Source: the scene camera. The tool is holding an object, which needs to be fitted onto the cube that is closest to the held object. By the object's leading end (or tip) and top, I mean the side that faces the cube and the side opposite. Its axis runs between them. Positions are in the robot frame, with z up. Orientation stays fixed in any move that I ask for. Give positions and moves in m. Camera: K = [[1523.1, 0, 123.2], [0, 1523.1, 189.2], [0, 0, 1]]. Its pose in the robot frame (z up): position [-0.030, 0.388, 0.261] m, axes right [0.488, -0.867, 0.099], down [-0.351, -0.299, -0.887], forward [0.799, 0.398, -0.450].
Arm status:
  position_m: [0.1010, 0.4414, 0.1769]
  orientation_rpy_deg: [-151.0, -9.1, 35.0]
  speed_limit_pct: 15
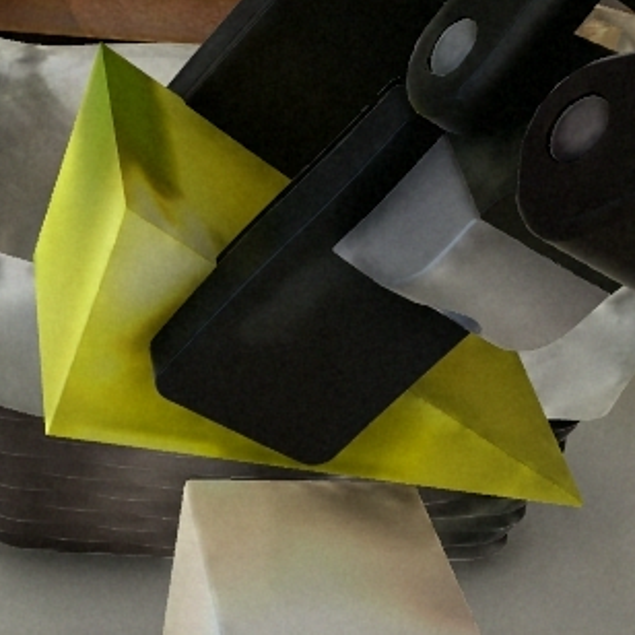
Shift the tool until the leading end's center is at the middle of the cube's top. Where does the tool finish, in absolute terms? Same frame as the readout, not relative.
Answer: [0.0945, 0.4323, 0.1601]
